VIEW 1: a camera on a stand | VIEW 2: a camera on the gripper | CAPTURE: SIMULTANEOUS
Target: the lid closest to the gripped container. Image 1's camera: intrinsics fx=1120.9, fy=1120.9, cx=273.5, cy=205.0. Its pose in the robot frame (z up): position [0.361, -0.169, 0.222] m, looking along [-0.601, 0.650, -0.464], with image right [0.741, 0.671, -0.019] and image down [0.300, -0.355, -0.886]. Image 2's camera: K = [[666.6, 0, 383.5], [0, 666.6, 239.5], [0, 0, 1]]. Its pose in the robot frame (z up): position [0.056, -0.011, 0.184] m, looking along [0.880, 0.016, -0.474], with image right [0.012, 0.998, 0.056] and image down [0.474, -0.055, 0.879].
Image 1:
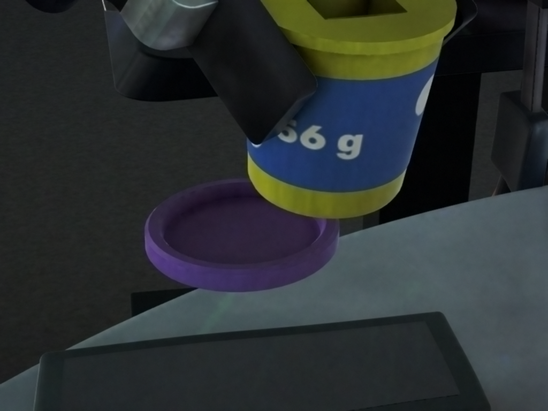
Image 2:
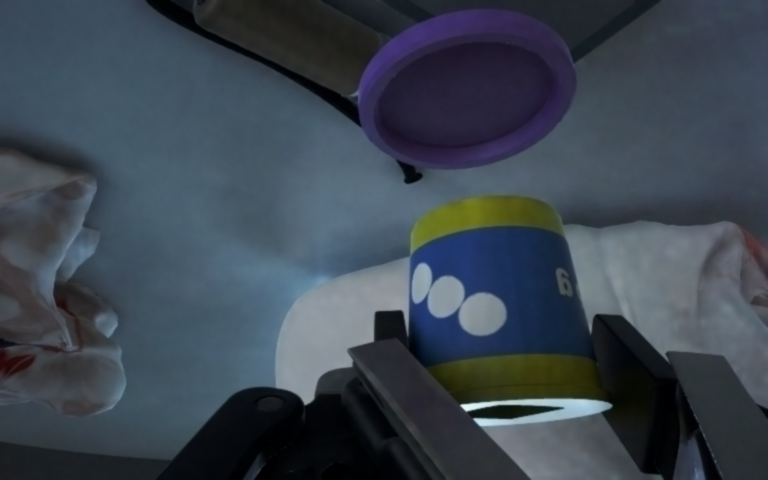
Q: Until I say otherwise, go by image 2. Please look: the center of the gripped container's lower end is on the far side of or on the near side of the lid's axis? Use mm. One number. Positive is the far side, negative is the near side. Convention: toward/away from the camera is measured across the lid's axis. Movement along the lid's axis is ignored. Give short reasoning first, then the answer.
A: Image 2: leading end at [484, 226], lid at [466, 109]
Image 1: leading end at [324, 176], lid at [241, 220]
Let g be the gap along the axis, d the offset away from image 2's camera, and s the offset to the right in image 2
s ≈ 0.3 mm
In image 2 it looks 29.7 mm out along the axis: 0.78 g + 0.62 d = 29.7
In image 1 it looks 9.8 mm out along the axis: 0.88 g - 0.26 d + 0.39 s = 9.8
Solving: g = 18.3 mm, d = 24.8 mm
Answer: +24.8

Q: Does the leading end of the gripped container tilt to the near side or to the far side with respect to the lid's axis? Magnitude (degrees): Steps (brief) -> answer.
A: If it were straight, the gripped container would be seen about 61° from end-on
It's seen about 68° from end-on
Its tail end leans 68 - 61 = 7° to the far side, so its leading end points to the near side
Answer: Near side, 7°
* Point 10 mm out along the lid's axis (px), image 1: [240, 186]
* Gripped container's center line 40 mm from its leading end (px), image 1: [339, 23]
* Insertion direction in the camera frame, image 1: [0.02, 0.89, 0.46]
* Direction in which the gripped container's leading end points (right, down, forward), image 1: [-0.06, 0.84, 0.54]
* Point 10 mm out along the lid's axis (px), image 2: [471, 143]
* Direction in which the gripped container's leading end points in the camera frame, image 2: [-0.04, -0.93, 0.37]
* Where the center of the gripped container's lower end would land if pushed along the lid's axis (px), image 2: [475, 166]
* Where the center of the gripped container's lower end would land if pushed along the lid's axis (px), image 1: [324, 243]
